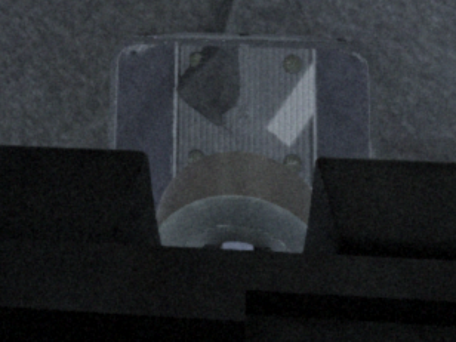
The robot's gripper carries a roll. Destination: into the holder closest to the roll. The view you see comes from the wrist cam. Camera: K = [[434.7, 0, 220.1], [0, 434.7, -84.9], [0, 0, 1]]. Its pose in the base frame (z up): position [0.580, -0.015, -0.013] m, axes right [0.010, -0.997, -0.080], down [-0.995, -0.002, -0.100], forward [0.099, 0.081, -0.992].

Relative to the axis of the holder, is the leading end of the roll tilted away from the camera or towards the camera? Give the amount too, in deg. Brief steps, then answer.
If it were straight, the roll would be seen about 30° from end-on
It's seen about 44° from end-on
Its tail end leans 44 - 30 = 14° away from the camera, so its leading end points towards the camera
Final answer: towards, 14°
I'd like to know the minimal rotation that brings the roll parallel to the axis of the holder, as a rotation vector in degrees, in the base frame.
[0, 14, 0]
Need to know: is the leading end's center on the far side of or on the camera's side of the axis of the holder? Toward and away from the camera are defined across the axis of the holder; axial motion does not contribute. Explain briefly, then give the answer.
Leading end at (240, 227), holder at (239, 179)
Gap along the axis ≈ 20.8 mm
Pushed straight in, it lands at (242, 192)
Its miss has a component of 12.1 px away from the camera
Scale that way ≈ 2.87 px/mm
Offset = 12.1 / 2.87 = 4.2 mm
Final answer: far side
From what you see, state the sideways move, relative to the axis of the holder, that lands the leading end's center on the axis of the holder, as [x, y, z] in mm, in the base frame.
[4.3, 1.1, 0.0]
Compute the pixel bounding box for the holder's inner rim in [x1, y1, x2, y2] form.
[107, 43, 375, 331]
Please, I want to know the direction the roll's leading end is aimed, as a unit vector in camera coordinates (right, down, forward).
[0.08, -0.14, 0.99]
